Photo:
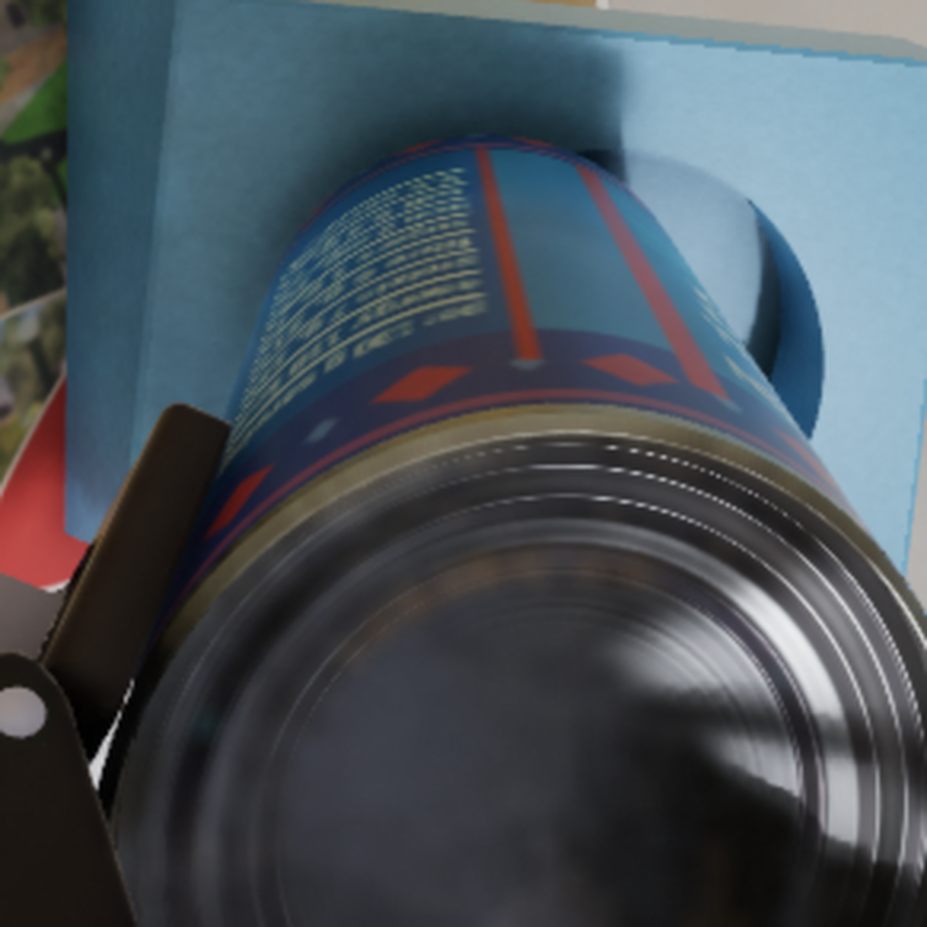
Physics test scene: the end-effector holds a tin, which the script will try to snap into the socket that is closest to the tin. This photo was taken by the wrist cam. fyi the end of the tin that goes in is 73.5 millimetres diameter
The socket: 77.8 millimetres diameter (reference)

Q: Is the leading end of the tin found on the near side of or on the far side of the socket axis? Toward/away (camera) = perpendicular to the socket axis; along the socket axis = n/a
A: Near side

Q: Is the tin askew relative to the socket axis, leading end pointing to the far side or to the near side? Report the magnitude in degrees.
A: Far side, 1°

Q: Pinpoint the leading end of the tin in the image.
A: (480, 350)

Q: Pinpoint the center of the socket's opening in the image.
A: (602, 376)

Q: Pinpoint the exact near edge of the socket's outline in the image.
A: (544, 158)

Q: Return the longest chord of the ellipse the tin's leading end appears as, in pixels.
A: 444 px

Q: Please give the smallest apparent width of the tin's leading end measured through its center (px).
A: 423 px

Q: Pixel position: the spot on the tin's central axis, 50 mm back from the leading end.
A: (500, 494)

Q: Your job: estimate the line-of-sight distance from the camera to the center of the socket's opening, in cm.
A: 23.7 cm

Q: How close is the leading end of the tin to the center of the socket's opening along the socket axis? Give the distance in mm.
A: 1 mm

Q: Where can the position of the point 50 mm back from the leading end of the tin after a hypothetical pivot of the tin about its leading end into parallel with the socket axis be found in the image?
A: (503, 499)

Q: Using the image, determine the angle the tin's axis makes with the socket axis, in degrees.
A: 1°
